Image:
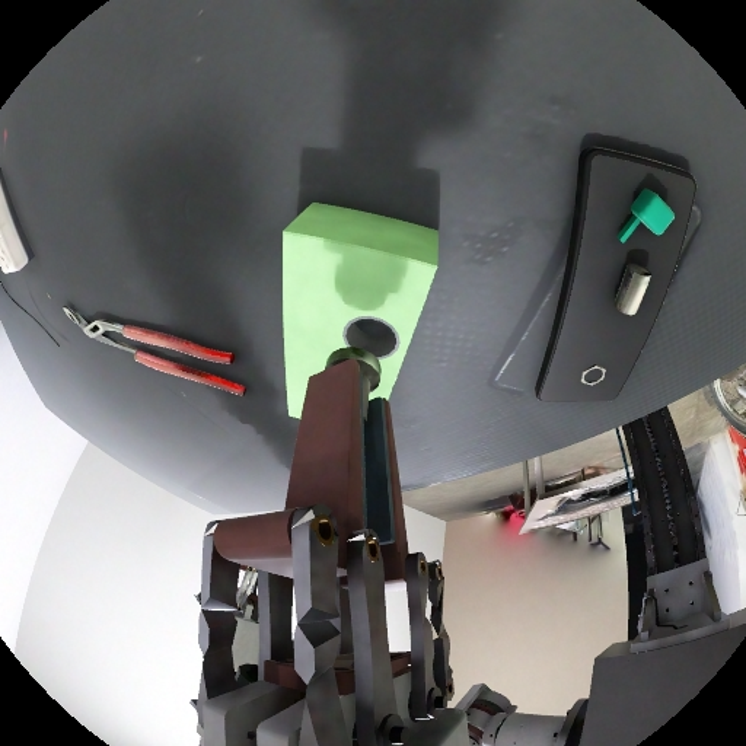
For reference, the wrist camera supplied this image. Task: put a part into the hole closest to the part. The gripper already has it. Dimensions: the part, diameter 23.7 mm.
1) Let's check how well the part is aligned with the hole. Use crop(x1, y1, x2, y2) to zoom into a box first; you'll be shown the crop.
crop(280, 270, 430, 420)
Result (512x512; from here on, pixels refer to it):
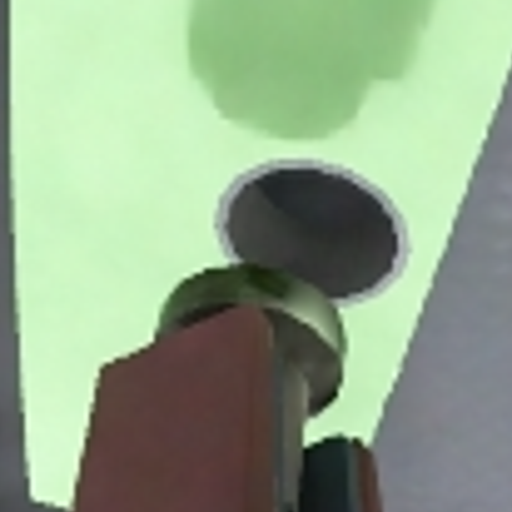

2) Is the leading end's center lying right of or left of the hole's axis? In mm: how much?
left, 4.2 mm

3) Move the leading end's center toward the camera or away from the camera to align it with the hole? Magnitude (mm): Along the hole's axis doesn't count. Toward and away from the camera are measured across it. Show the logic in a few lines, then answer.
Leading end at (252, 333), hole at (311, 237)
Gap along the axis ≈ 27.8 mm
Pushed straight in, it lands at (293, 193)
Its miss has a component of 37.7 px toward the camera
Scale that way ≈ 5.0 px/mm
Offset = 37.7 / 5.0 = 7.5 mm
So: away, 7.5 mm

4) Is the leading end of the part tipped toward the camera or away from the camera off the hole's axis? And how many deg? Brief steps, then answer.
If it were straight, the part would be seen about 49° from end-on
It's seen about 48° from end-on
Its rear end leans 49 - 48 = 1° toward the camera, so its leading end points away from the camera
So: away, 1 degree

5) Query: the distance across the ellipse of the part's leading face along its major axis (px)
188 px

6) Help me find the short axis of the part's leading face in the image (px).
127 px

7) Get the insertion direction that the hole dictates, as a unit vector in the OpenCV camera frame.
[0.17, -0.74, 0.65]

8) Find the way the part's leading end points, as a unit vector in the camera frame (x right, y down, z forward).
[0.08, -0.74, 0.67]

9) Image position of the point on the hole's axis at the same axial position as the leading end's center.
(273, 377)
